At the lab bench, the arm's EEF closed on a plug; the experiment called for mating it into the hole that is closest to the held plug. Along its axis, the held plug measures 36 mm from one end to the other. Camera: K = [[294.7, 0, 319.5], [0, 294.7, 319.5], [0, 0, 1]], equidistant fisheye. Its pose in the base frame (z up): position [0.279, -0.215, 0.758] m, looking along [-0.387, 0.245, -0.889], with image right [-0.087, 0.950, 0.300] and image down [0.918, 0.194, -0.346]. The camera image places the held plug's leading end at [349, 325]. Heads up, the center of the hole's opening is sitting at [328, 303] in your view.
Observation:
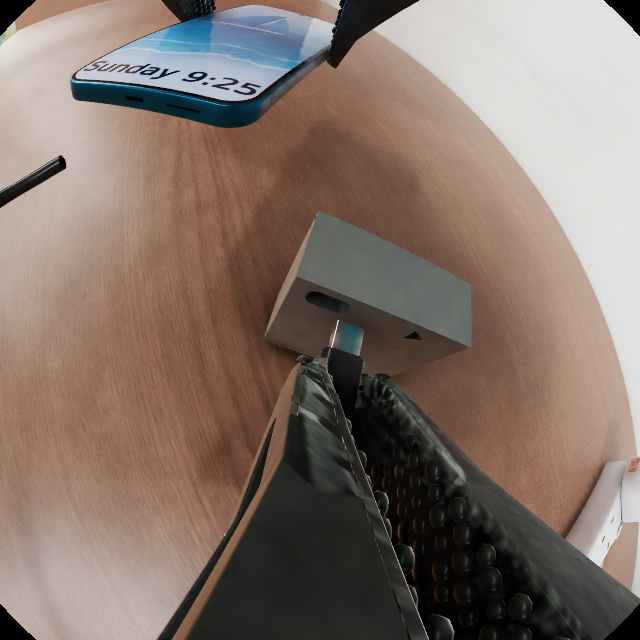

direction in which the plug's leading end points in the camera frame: [0.24, -0.89, 0.38]
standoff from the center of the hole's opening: 3 mm
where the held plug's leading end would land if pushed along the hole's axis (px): [352, 313]

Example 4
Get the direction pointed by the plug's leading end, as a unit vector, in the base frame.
[-0.99, 0.15, 0.04]

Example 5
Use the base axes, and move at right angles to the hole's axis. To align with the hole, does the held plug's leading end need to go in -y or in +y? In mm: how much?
-y, 7 mm

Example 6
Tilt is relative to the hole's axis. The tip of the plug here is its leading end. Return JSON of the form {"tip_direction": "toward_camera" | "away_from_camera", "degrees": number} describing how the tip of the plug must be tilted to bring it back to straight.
{"tip_direction": "away_from_camera", "degrees": 2}

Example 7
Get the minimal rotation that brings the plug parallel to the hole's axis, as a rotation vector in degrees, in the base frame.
[0, -2, 0]

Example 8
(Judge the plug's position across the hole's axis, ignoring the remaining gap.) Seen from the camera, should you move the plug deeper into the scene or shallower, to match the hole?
Shallower
